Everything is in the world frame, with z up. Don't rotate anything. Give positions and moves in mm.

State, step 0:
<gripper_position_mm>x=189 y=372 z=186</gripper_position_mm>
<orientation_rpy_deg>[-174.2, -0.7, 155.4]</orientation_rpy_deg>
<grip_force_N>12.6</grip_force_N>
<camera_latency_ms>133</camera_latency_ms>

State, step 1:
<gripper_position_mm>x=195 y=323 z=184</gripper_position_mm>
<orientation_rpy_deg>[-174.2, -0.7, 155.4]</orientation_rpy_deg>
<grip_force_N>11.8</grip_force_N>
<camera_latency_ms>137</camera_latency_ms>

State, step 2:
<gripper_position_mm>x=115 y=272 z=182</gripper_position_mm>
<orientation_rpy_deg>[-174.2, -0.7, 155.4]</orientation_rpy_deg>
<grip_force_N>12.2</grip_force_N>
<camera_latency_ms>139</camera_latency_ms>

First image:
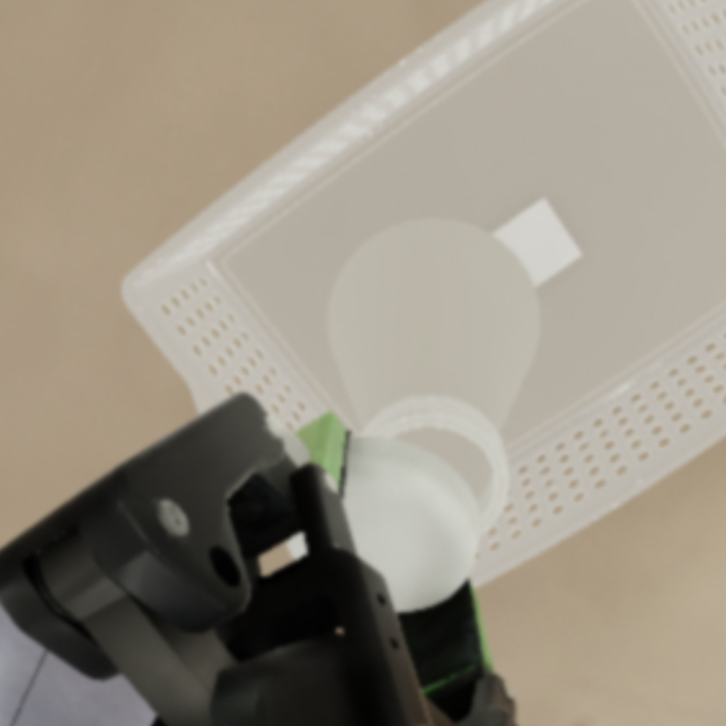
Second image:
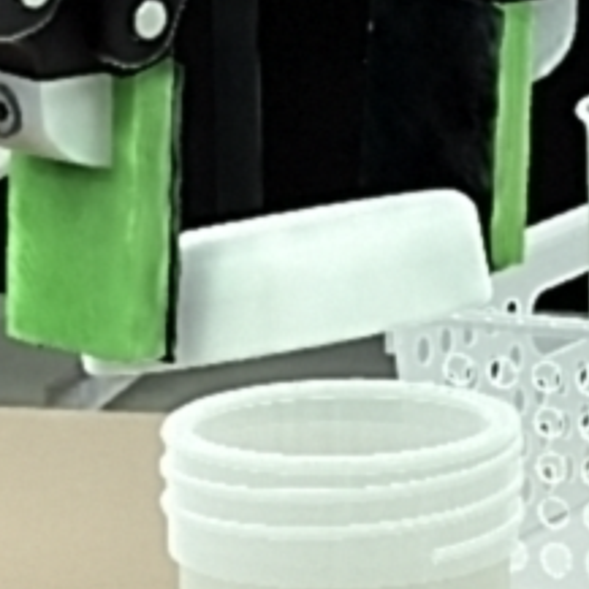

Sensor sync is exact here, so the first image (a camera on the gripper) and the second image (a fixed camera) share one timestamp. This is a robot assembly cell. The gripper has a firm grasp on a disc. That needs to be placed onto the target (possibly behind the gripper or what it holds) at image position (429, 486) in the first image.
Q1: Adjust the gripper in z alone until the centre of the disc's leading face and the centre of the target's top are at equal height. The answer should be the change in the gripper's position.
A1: x=0 y=0 z=-8

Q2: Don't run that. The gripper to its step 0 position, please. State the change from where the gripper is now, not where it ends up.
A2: x=74 y=100 z=4

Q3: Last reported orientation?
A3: [-174.2, -0.7, 155.4]
